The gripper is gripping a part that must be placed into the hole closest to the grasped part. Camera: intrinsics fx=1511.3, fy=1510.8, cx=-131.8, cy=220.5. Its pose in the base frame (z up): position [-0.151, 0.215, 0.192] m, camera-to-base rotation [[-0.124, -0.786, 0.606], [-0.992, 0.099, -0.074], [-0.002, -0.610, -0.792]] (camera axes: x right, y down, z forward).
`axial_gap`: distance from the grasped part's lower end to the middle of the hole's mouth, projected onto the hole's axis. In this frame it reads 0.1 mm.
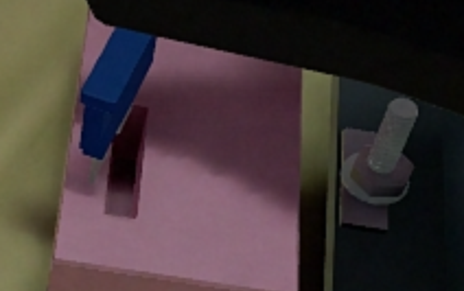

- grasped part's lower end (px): [110, 145]
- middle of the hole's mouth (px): [126, 159]
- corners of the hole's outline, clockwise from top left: [117, 102], [148, 107], [137, 219], [103, 214]
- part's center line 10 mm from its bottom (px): [118, 91]
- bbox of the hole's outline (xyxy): [103, 102, 148, 219]
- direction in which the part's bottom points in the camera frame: [0.02, 0.61, 0.79]
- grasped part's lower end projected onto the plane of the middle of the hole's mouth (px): [110, 145]

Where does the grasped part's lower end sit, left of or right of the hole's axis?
left

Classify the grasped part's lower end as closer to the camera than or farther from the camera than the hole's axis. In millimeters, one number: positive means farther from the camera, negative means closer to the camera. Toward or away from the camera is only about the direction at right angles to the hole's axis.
1.7

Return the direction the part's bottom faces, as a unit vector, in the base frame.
[-0.01, -0.02, -1.00]

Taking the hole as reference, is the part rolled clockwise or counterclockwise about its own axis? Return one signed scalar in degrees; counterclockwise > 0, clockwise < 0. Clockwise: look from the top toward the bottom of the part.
-15

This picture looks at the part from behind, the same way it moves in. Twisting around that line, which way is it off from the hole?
Clockwise.

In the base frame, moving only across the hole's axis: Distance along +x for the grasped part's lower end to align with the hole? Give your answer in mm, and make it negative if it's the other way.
-2.4

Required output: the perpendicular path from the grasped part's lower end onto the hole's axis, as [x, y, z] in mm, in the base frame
[-2.4, -1.6, 0.0]

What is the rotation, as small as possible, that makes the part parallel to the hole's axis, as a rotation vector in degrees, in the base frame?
[1, -1, 0]

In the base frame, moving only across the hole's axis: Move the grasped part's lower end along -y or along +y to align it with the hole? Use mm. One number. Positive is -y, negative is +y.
1.6

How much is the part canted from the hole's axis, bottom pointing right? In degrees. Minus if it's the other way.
1
